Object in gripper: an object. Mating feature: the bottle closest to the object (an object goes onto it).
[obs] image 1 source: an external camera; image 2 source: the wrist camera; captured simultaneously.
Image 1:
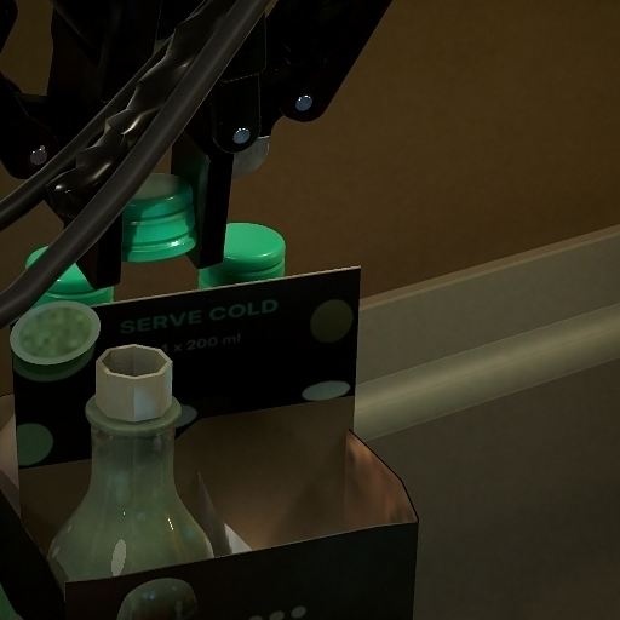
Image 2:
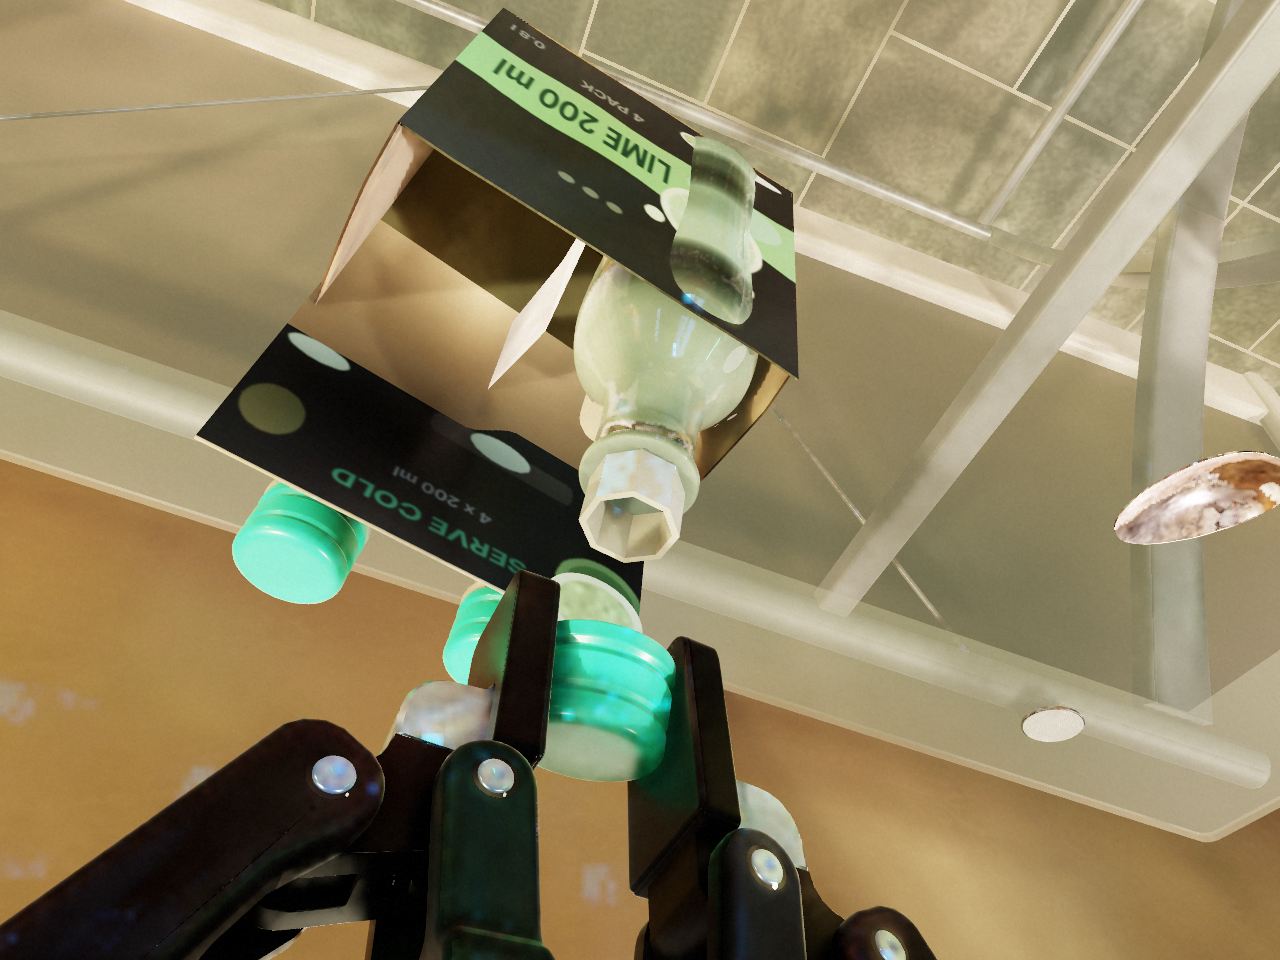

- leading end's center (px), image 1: (148, 246)
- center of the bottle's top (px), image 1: (134, 361)
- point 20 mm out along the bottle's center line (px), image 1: (135, 295)
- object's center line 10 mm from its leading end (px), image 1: (145, 210)
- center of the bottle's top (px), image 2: (629, 528)
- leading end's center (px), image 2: (600, 658)
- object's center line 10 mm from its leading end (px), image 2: (589, 713)
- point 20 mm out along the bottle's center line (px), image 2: (614, 602)
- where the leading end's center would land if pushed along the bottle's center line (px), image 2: (630, 512)
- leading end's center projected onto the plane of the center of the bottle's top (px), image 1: (146, 366)

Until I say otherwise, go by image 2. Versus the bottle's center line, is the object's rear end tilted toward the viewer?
no

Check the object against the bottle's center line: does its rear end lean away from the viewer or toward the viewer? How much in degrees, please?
9 degrees away

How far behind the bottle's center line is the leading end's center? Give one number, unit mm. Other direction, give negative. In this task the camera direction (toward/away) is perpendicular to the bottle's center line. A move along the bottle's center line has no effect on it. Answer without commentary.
-4

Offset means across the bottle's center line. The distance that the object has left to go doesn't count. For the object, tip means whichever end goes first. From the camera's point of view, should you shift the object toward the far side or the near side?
The far side
